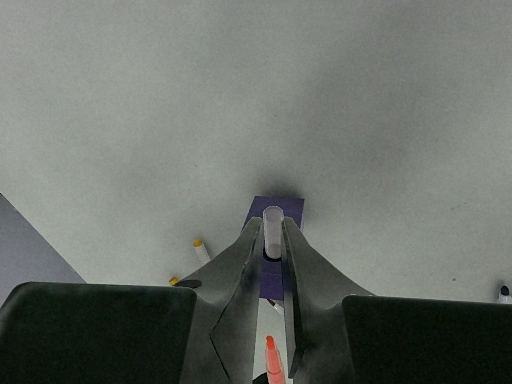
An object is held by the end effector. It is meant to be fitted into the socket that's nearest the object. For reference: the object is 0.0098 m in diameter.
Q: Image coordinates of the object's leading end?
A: [274, 250]
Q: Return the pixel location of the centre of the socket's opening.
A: [274, 252]
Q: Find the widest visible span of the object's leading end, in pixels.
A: 18
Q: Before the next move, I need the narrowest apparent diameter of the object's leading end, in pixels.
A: 16
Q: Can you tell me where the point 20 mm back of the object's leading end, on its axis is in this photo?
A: [273, 230]
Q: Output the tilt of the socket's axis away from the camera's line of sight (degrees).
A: 47
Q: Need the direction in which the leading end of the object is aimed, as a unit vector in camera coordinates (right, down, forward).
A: [0.07, 0.62, 0.78]
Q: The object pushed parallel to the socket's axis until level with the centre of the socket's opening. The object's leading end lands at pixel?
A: [274, 252]
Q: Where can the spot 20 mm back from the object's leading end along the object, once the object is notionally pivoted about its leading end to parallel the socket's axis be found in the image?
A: [273, 220]
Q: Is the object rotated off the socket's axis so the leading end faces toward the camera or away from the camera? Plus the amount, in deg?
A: 19 degrees away
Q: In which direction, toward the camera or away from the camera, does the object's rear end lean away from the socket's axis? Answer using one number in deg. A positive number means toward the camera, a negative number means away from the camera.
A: 19
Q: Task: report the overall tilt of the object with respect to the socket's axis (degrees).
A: 19
